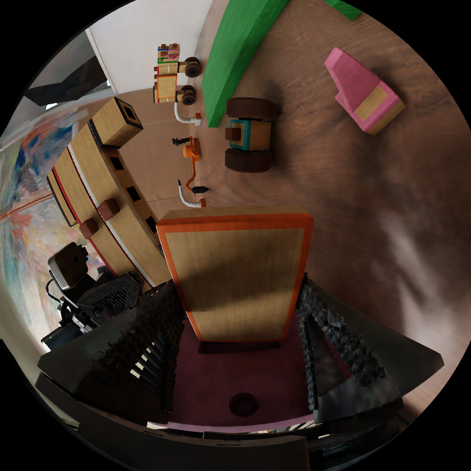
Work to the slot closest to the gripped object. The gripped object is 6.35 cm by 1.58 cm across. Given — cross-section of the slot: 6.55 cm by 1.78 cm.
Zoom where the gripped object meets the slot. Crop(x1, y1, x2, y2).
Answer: crop(120, 190, 350, 420)
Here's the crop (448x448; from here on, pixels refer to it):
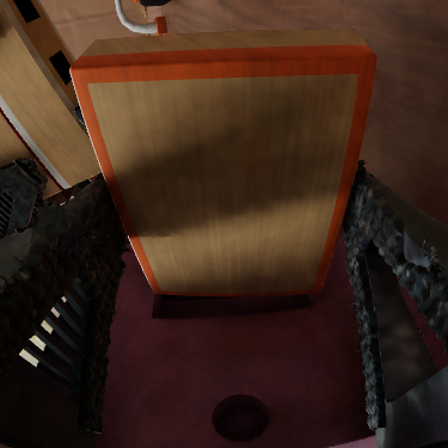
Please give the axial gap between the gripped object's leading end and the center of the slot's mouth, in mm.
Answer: 12.3 mm
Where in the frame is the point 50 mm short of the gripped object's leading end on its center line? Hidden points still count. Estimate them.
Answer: [230, 195]
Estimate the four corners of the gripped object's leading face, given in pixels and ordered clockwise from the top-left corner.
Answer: [159, 261], [316, 259], [321, 293], [153, 294]
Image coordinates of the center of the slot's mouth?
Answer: [232, 299]
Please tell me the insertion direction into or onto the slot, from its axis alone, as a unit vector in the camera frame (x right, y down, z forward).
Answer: [0.09, 0.95, 0.29]
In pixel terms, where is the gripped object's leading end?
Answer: [236, 280]
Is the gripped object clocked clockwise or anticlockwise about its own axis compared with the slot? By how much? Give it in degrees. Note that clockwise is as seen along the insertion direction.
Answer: Clockwise, 5°
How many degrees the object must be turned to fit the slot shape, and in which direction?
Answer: 5° counterclockwise
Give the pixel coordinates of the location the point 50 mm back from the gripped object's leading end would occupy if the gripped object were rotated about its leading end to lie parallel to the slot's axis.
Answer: [225, 172]
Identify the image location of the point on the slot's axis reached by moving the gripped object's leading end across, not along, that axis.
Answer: [230, 280]
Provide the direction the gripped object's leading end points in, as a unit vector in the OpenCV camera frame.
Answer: [0.06, 0.87, 0.49]
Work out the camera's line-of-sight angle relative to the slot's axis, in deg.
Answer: 38°
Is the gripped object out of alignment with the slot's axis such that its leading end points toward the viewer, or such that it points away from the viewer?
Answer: Away
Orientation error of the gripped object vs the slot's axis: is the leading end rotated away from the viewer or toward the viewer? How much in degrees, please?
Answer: Away, 13°
